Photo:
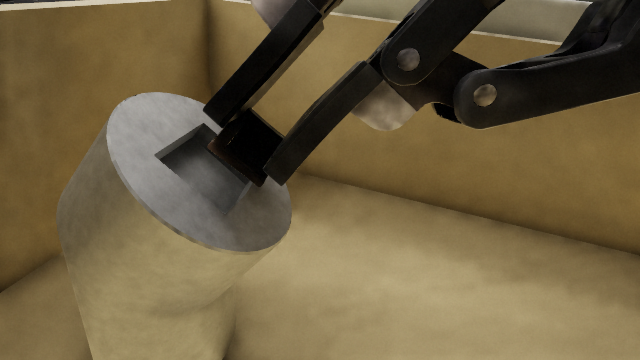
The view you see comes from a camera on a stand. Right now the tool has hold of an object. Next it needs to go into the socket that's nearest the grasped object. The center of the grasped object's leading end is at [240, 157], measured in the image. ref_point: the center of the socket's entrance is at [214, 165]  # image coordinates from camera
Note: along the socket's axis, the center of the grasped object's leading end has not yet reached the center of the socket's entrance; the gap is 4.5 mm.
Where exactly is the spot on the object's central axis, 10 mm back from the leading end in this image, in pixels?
[263, 130]
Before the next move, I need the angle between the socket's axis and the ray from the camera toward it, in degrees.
55
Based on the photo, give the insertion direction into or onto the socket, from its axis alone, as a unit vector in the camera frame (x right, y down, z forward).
[-0.66, 0.61, 0.44]
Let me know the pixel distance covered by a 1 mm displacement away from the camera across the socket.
2.1
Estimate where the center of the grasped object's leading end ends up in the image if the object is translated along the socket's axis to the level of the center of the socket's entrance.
[231, 167]
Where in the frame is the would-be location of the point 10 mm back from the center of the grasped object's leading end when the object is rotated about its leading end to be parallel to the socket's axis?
[262, 133]
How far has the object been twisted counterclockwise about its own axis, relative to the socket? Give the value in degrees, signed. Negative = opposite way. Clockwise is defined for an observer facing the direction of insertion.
6
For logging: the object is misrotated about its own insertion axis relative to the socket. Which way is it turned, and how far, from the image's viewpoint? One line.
counterclockwise 6 degrees
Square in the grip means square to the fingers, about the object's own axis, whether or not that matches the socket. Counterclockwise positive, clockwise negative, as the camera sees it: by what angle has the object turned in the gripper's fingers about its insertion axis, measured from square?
5°
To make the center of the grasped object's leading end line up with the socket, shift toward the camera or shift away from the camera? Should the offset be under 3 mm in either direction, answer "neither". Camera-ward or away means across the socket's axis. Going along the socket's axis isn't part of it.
Toward
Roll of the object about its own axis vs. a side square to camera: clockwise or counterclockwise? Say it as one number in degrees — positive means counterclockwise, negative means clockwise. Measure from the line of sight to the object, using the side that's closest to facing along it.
4
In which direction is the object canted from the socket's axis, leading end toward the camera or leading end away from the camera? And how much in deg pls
12° toward
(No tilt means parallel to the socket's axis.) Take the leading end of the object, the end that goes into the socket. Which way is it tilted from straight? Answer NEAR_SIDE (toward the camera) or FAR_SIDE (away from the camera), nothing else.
NEAR_SIDE
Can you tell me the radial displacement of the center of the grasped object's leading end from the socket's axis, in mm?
6
